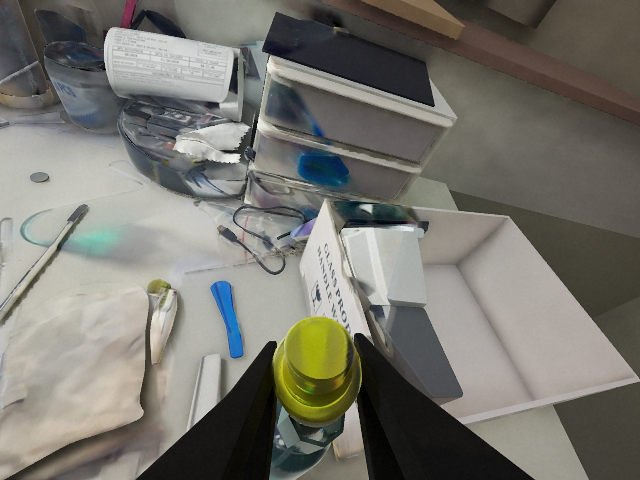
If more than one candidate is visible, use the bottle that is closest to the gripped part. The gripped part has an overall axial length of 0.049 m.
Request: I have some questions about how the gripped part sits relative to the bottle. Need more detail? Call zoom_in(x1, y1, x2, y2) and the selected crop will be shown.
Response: zoom_in(260, 290, 450, 480)
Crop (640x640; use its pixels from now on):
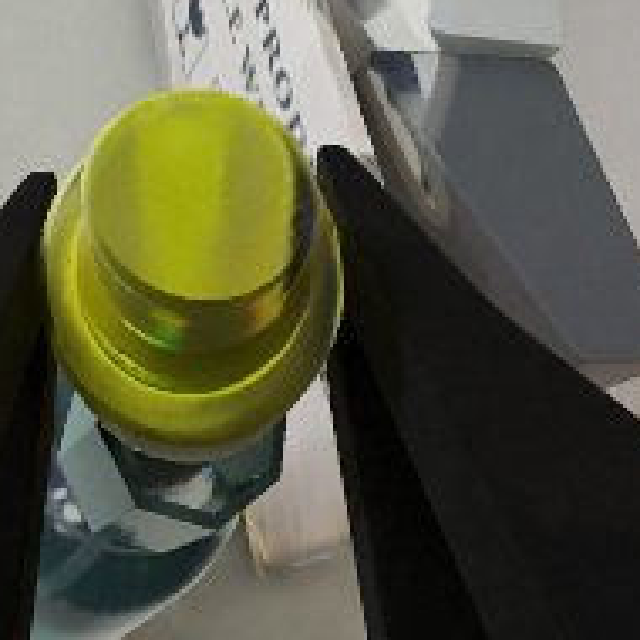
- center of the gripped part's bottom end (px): (185, 309)
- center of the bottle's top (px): (197, 407)
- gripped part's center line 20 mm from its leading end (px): (190, 273)
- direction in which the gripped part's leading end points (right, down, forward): [-0.03, 0.56, 0.83]
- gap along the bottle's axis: 10.8 mm
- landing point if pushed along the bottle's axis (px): (160, 335)
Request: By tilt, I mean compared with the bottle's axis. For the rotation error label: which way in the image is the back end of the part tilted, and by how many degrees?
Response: Left, 15°
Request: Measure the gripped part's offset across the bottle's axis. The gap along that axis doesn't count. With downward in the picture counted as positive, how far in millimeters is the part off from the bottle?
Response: -7.3 mm
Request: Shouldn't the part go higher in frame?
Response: No
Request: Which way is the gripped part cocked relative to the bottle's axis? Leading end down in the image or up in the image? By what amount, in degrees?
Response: 7° up
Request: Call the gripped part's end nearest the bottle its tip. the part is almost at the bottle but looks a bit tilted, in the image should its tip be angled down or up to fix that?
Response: its tip should be angled down.
